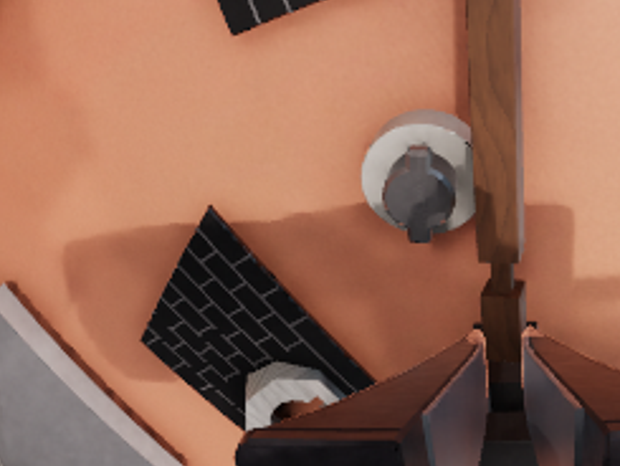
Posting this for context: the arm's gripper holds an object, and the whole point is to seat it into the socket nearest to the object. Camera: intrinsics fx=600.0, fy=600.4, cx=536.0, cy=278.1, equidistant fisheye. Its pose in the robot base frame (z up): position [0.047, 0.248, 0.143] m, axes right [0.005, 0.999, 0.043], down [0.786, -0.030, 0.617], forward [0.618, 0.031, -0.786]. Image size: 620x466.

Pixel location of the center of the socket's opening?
(508, 396)
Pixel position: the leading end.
(505, 351)
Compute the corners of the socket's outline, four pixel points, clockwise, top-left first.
(489, 383), (526, 382), (528, 411), (488, 412)
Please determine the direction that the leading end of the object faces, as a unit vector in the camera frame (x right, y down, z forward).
[0.01, 0.88, 0.47]
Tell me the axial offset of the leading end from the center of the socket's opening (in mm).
14.8 mm
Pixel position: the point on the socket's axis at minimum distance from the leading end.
(506, 360)
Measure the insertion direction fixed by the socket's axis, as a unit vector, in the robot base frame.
[1.00, 0.00, 0.00]
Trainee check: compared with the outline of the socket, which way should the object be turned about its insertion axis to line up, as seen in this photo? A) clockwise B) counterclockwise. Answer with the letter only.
B
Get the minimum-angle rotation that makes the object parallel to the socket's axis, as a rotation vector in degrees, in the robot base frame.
[0, 10, 0]
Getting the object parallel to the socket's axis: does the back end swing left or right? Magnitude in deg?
Left, 1 degree
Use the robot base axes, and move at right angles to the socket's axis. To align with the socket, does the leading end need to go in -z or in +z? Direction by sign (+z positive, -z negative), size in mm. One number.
3.4
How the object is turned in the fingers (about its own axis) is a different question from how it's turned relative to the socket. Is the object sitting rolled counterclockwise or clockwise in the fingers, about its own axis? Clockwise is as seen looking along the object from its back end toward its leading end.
Clockwise
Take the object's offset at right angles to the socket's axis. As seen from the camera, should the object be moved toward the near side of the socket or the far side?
near
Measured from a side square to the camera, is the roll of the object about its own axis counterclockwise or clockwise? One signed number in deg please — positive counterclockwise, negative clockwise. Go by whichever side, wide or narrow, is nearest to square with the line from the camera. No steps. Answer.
-12
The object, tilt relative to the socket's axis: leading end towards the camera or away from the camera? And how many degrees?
Towards, 10 degrees
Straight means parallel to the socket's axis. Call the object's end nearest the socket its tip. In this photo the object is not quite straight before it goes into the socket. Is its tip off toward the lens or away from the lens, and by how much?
Toward the lens, 10°
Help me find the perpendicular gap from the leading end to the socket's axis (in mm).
3.4 mm
